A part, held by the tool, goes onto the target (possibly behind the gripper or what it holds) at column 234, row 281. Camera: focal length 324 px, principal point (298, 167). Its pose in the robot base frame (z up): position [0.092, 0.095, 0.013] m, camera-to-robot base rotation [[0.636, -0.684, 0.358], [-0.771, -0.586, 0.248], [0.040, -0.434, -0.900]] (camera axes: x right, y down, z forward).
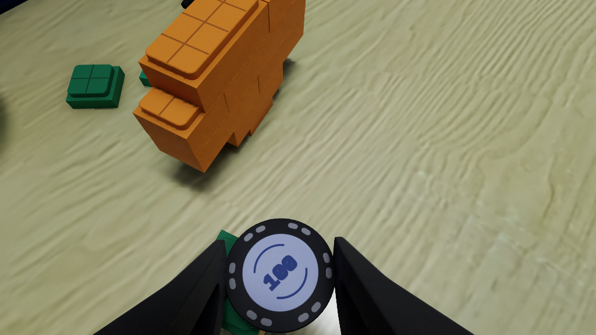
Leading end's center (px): (280, 272)
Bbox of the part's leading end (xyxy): [225, 220, 334, 333]
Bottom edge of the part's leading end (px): (279, 333)
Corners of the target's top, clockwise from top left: (221, 234), (282, 263), (248, 334), (183, 299)
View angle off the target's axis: 10°
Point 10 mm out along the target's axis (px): (230, 277)
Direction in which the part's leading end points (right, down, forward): [-0.04, 0.50, 0.86]
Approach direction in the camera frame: [-0.04, 0.43, 0.90]
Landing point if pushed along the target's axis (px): (280, 274)
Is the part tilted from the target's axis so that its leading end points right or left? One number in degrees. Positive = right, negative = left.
0
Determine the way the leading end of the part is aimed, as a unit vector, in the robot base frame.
[-0.06, -0.05, -1.00]
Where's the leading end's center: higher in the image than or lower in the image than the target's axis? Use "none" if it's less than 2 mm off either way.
Higher
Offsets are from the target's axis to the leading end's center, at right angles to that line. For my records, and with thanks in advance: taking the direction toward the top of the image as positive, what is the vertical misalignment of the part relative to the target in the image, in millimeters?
+2.6 mm
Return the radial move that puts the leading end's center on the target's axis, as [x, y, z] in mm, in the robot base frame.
[-12.9, 11.6, 0.0]
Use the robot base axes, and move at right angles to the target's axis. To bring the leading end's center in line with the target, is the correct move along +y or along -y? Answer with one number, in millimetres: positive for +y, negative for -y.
11.6
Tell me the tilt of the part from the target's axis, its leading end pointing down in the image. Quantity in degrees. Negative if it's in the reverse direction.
5
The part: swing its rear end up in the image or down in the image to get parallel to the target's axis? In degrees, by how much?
5° down
